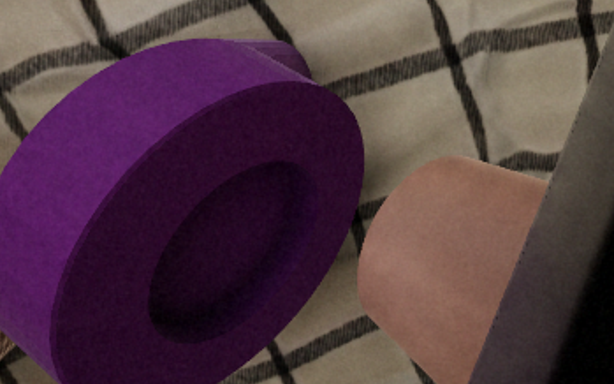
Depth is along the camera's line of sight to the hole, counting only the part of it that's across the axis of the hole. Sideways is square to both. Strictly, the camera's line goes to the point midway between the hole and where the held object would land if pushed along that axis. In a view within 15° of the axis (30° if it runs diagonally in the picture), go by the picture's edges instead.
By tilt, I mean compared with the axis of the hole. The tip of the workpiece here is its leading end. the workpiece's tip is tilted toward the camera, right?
no
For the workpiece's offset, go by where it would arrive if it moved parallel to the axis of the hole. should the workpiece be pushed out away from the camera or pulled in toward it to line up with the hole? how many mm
pulled in toward the camera, 16 mm
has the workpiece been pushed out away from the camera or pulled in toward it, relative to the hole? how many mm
pushed out away from the camera, 16 mm
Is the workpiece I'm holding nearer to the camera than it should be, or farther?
It's farther than it should be.
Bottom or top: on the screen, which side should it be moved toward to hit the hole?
bottom
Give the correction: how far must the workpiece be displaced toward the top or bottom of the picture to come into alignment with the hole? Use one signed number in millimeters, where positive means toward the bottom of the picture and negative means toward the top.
+34 mm
